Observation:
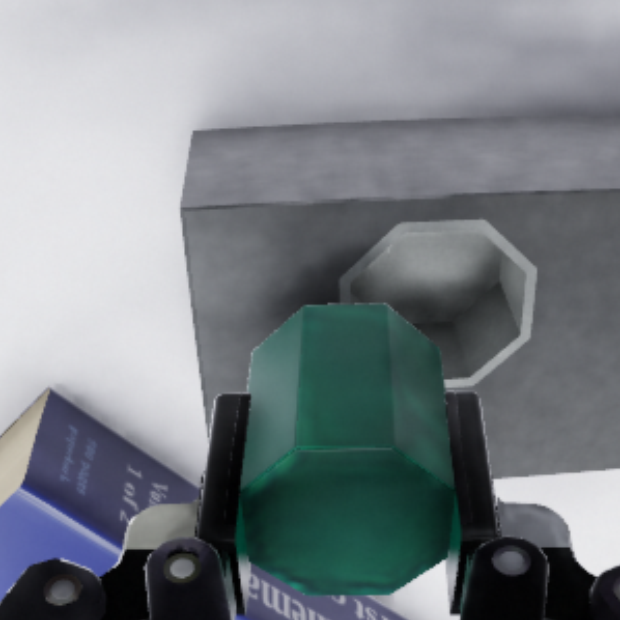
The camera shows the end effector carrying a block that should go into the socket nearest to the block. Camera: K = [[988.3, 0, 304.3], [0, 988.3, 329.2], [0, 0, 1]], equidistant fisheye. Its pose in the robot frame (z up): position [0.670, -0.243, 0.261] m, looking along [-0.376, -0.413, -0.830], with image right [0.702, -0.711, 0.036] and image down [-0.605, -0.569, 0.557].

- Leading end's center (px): [346, 379]
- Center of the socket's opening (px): [439, 309]
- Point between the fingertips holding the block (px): [347, 422]
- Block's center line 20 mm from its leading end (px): [347, 448]
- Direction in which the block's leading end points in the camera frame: [0.02, -0.59, 0.80]
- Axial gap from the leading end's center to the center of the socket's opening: 23 mm
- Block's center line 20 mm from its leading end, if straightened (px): [353, 444]
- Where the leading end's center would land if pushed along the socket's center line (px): [338, 316]
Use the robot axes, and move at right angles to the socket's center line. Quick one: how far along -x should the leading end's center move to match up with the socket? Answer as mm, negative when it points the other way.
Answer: -17
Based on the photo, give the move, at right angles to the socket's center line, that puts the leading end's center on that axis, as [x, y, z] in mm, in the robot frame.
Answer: [16.6, -14.7, 0.0]
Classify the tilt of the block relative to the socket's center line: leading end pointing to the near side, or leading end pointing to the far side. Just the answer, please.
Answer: Near side
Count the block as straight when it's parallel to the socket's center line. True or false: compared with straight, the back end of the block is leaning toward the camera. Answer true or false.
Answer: false
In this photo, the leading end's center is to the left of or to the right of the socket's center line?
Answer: Left
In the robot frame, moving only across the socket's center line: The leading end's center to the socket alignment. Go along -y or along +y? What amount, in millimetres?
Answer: 15 mm -y
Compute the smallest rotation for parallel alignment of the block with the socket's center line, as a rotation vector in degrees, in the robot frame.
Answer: [1, 4, 0]
